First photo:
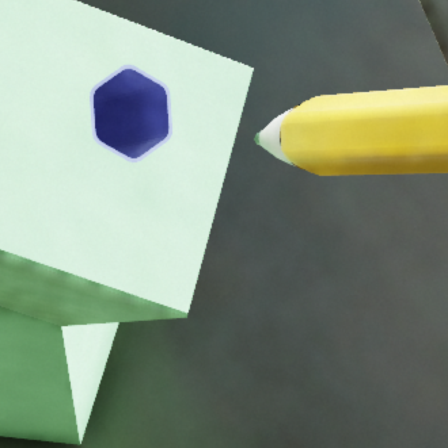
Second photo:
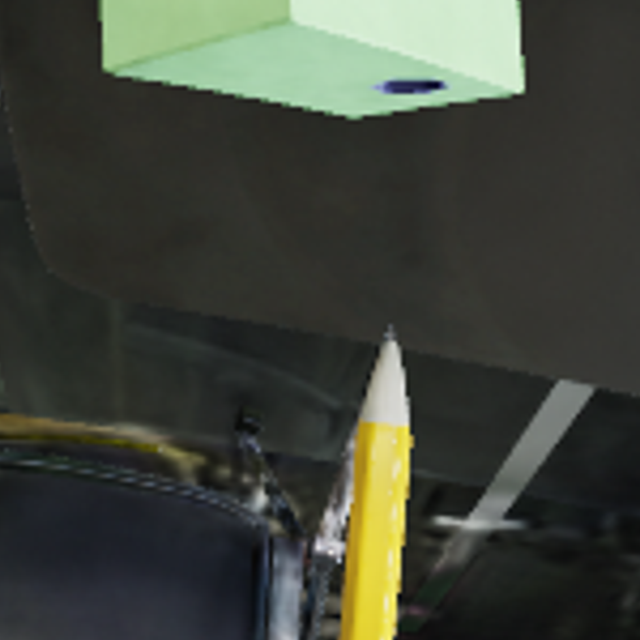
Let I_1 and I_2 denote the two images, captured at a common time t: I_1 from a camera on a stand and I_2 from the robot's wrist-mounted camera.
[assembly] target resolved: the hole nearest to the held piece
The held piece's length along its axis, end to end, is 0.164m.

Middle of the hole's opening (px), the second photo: x=410, y=86
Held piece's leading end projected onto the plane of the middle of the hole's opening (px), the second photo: x=381, y=93
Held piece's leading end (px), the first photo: x=256, y=139

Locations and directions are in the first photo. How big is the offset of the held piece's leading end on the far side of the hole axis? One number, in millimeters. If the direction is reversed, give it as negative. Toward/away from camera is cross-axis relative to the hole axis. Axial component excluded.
-2

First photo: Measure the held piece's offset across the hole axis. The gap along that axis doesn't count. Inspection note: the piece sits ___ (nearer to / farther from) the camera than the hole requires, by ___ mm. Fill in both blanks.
Nearer to, 2 mm

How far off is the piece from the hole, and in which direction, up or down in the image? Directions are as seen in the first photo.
5 mm down

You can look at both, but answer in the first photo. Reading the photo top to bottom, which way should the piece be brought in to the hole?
Toward the top
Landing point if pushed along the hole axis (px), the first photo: x=126, y=163
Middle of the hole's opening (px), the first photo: x=131, y=113
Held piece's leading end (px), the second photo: x=391, y=323
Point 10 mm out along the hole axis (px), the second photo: x=414, y=159

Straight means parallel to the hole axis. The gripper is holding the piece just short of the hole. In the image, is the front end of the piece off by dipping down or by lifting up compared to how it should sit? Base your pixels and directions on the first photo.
up

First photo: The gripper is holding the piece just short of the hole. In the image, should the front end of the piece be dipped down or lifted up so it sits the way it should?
down

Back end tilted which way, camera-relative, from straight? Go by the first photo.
Toward the camera.

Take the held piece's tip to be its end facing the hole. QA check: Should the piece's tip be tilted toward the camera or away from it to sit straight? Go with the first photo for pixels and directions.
The tip should be tilted 5° toward the camera.
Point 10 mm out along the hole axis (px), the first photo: x=170, y=104
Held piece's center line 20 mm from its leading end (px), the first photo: x=338, y=135
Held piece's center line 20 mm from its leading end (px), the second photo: x=380, y=469
